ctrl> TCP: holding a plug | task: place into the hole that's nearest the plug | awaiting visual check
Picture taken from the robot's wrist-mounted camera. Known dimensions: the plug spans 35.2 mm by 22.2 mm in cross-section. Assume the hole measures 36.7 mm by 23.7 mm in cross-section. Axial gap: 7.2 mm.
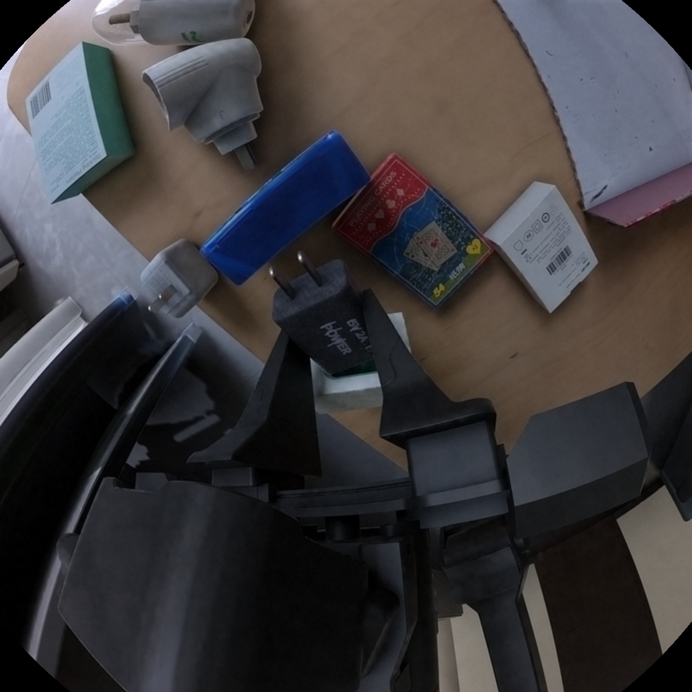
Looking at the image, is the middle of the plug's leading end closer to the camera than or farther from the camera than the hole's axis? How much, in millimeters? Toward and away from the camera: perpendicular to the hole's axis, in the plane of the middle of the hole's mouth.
0.7 mm closer
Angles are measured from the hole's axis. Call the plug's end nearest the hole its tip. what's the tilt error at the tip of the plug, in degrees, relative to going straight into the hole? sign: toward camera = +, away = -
+14°
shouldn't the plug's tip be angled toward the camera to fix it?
no
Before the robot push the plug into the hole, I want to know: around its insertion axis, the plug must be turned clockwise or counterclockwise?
Clockwise
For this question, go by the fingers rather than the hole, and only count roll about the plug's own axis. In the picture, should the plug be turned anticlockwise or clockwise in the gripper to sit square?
clockwise
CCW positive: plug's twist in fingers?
+5°
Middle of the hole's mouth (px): [359, 352]
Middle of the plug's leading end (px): [354, 348]
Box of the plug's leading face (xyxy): [323, 323, 388, 374]
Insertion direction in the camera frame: [0.16, 0.43, 0.89]
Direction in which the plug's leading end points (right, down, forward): [0.44, 0.54, 0.72]
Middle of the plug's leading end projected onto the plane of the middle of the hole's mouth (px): [356, 354]
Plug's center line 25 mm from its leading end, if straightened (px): [346, 324]
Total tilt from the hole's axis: 20°
